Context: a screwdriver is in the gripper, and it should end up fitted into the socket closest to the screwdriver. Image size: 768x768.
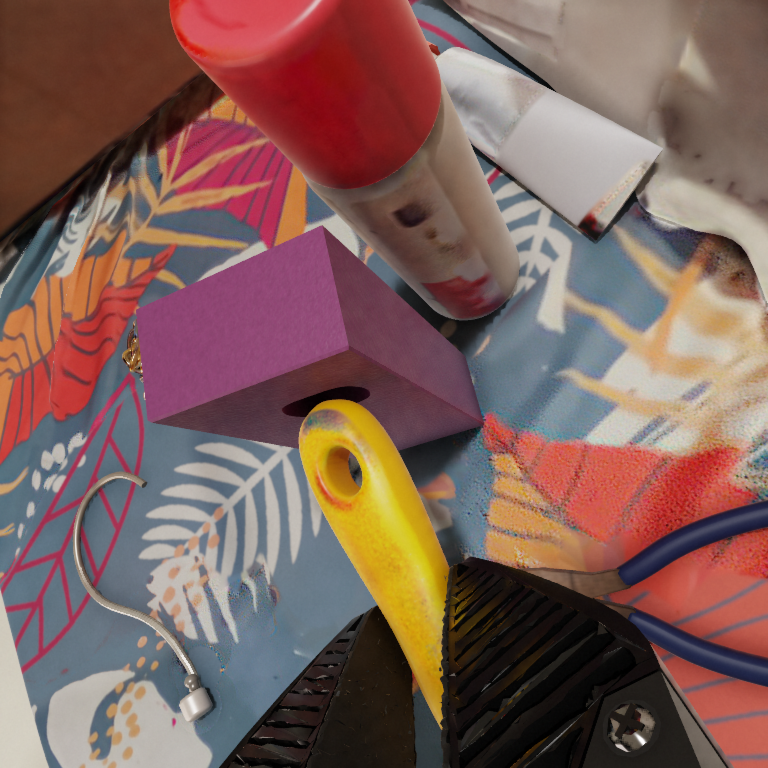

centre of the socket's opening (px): [326, 402]
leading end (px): [321, 402]
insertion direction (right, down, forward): [-0.22, -0.93, 0.29]
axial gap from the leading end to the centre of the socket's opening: 2.8 mm
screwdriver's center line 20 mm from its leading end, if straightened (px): [339, 495]
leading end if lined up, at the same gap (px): [328, 413]
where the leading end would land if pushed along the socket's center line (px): [318, 390]
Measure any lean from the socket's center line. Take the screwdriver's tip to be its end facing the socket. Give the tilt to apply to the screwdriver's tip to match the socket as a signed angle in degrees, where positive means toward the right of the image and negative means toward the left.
+15°
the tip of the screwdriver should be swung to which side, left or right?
right
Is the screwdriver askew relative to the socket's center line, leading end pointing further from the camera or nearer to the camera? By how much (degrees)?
1° further
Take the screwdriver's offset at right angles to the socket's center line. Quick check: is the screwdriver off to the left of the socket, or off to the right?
It's off to the left.
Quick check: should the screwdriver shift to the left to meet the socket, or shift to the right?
It should shift to the right.
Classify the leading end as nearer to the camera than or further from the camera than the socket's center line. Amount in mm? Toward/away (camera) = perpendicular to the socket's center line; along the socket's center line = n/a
10.1 mm nearer
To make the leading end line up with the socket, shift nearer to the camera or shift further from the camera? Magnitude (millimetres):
10.1 mm further
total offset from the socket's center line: 10.2 mm
